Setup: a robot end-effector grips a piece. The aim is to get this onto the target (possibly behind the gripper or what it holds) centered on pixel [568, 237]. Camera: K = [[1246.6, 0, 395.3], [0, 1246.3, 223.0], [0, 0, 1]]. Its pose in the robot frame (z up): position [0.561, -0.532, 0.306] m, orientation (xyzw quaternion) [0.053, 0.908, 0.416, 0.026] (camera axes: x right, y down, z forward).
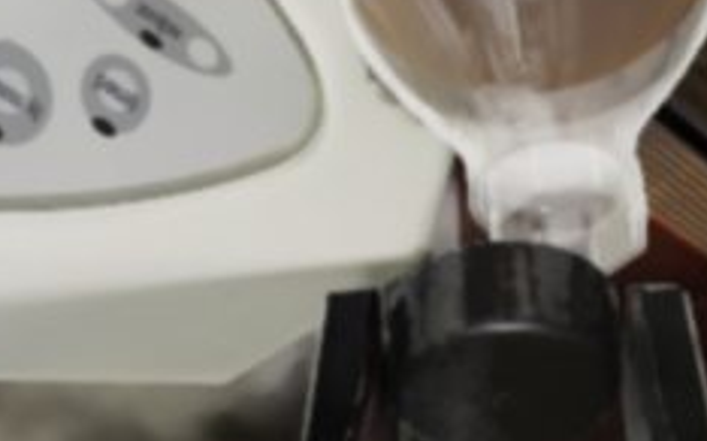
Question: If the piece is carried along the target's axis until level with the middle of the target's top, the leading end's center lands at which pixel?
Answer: (493, 181)
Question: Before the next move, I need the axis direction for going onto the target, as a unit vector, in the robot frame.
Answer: [0.00, 0.00, -1.00]
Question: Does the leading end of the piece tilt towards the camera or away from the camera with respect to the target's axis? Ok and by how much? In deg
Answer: 0 deg
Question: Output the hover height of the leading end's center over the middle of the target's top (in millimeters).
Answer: 23.4 mm
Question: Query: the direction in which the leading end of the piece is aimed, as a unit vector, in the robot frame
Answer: [-0.01, 0.01, -1.00]
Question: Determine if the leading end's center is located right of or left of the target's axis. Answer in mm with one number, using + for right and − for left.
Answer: -10.1
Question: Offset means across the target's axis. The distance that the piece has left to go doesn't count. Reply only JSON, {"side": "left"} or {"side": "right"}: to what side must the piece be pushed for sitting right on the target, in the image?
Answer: {"side": "right"}
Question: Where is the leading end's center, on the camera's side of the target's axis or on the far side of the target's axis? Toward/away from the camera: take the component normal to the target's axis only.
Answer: camera's side
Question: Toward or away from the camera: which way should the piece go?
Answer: Away from the camera
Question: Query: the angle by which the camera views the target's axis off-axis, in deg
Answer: 50 deg
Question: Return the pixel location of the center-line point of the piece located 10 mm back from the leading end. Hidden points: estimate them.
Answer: (505, 377)
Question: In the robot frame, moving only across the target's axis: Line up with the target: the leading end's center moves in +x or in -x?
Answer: -x
